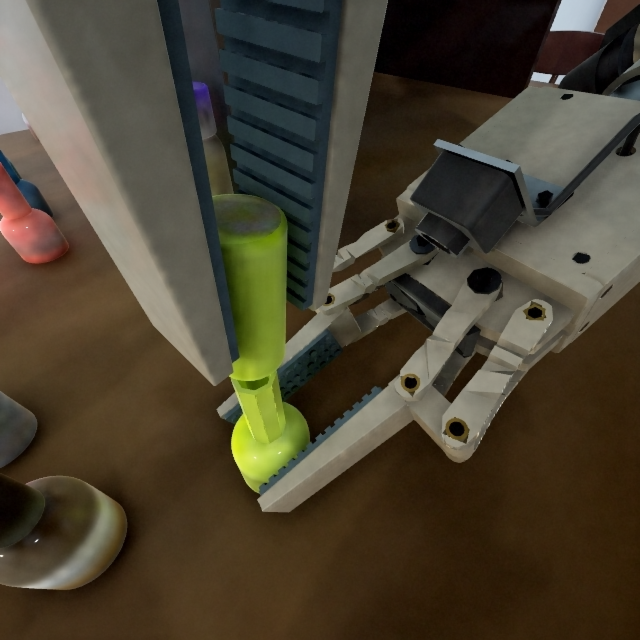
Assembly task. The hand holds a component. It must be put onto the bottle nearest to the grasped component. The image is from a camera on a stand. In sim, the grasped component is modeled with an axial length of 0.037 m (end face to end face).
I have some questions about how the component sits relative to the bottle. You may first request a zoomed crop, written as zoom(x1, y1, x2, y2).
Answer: zoom(90, 240, 350, 500)
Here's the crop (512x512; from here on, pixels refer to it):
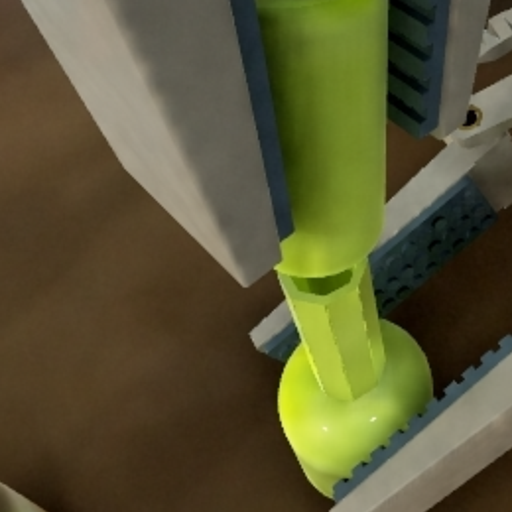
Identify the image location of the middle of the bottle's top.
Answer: [323, 266]
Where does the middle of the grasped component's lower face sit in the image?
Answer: [317, 222]
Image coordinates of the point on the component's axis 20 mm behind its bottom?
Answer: [302, 104]
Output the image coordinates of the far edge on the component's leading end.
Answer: [304, 174]
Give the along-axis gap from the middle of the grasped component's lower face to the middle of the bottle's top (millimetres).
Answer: 14.2
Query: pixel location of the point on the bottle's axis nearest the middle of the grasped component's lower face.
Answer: [306, 204]
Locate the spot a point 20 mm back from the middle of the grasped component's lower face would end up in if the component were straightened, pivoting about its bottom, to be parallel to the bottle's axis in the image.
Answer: [286, 103]
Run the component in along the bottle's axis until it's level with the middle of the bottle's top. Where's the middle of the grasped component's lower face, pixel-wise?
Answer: [332, 283]
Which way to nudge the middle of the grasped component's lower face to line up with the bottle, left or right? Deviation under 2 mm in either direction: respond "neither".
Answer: neither
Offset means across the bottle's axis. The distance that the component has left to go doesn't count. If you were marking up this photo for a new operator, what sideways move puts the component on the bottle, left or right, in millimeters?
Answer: Left, 0.7 mm
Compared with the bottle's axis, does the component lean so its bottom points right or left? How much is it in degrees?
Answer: 4.3 deg left
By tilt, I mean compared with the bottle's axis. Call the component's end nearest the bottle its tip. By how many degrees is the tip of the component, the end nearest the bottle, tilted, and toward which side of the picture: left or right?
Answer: 4.3° to the left
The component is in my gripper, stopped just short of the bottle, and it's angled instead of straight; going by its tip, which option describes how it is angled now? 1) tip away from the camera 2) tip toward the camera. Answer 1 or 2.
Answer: 1
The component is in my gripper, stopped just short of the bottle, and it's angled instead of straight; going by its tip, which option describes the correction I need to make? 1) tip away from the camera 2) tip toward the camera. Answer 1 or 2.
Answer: 2
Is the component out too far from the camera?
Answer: No
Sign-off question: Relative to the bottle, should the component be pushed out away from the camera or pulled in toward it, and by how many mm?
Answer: Out away from the camera, 3.3 mm
